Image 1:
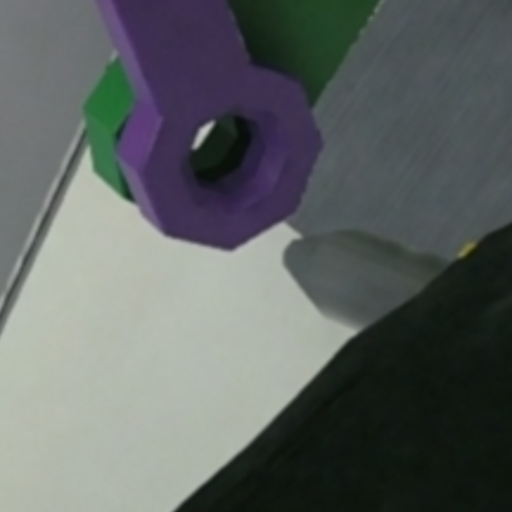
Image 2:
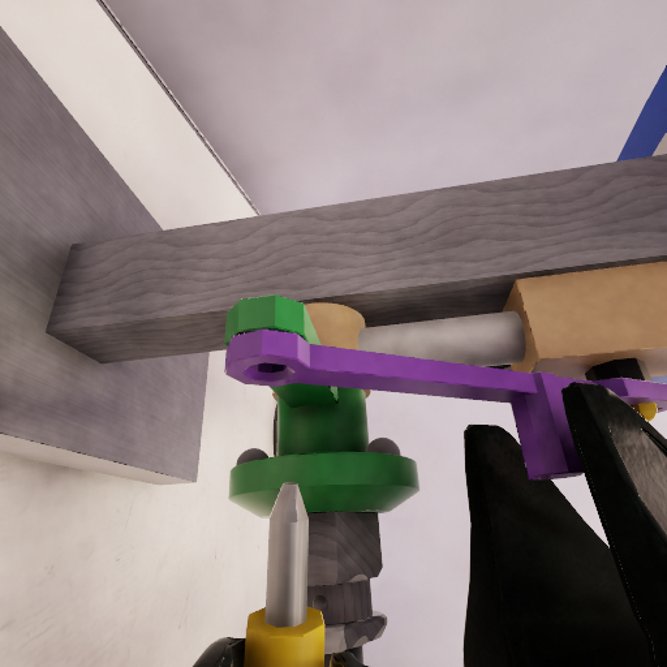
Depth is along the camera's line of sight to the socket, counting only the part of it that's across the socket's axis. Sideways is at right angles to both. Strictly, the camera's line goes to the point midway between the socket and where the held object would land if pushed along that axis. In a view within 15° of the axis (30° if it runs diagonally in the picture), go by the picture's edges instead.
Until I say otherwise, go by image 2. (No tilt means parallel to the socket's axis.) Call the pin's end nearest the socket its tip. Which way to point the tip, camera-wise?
Away from the camera.
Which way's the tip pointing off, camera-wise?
Toward the camera.
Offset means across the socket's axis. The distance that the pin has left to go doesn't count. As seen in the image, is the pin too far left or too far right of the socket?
Too far right
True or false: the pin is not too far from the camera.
True
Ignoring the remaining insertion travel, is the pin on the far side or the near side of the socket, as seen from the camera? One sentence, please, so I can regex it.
It is on the near side.
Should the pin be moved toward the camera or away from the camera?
away from the camera
